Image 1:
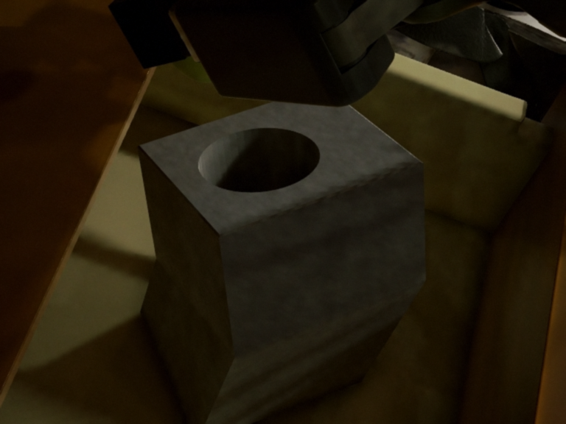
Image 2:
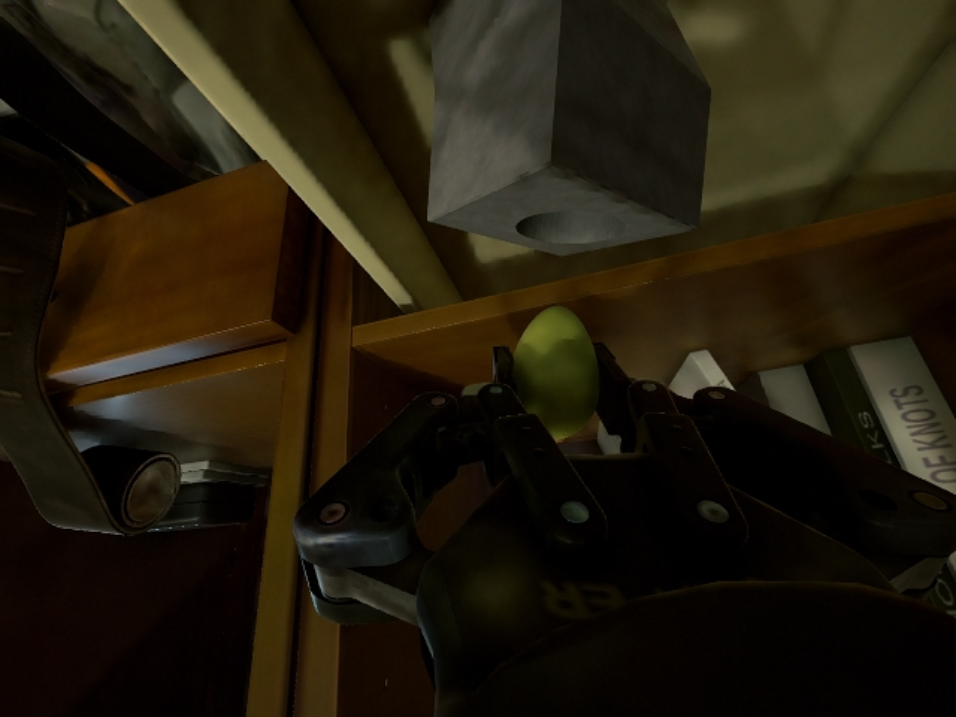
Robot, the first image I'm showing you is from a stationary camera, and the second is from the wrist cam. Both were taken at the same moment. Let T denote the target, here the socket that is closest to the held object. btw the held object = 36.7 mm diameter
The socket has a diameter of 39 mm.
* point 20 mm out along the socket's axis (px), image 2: [565, 284]
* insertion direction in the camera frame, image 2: [0.07, -1.00, -0.04]

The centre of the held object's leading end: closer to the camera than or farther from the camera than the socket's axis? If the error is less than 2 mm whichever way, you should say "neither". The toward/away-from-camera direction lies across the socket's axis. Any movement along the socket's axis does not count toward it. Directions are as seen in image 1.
farther
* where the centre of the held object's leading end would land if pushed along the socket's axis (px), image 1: [218, 151]
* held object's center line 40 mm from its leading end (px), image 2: [551, 404]

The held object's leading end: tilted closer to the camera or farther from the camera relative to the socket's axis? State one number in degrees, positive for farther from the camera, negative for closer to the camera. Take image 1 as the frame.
0.5
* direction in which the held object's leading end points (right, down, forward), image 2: [0.06, -1.00, -0.04]
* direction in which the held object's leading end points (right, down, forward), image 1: [0.08, 0.82, 0.57]
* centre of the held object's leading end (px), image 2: [557, 305]
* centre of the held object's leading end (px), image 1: [209, 79]
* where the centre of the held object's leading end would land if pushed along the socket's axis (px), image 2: [562, 240]
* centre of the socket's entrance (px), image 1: [259, 158]
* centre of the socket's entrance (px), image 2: [569, 229]
